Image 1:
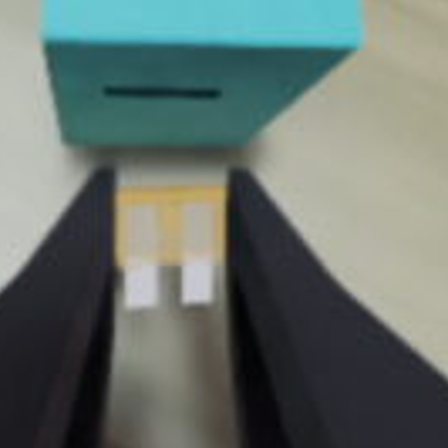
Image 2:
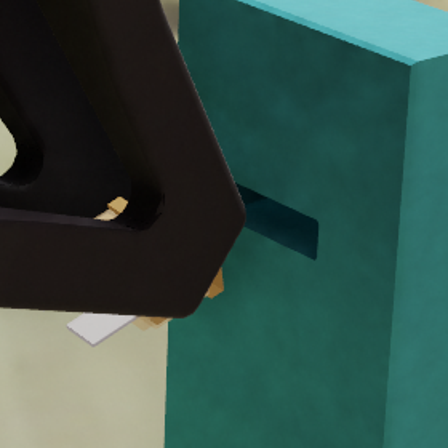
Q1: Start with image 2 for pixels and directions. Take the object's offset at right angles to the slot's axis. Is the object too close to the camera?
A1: Yes.
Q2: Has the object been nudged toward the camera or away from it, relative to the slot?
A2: Toward it
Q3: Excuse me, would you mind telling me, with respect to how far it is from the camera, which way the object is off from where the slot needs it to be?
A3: Too near the camera
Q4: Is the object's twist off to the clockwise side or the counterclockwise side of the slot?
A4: clockwise
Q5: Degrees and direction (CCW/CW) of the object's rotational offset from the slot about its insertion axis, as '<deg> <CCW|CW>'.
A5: 9 CW
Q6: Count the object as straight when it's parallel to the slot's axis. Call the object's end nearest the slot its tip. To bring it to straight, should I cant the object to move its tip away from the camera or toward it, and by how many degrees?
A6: Tip away from the camera, 7°
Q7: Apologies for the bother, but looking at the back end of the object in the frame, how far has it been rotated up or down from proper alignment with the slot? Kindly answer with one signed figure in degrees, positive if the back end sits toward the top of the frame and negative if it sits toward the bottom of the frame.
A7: -16°
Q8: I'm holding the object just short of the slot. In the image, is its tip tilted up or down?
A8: Up
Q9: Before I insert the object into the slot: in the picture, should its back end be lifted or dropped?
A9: Lifted
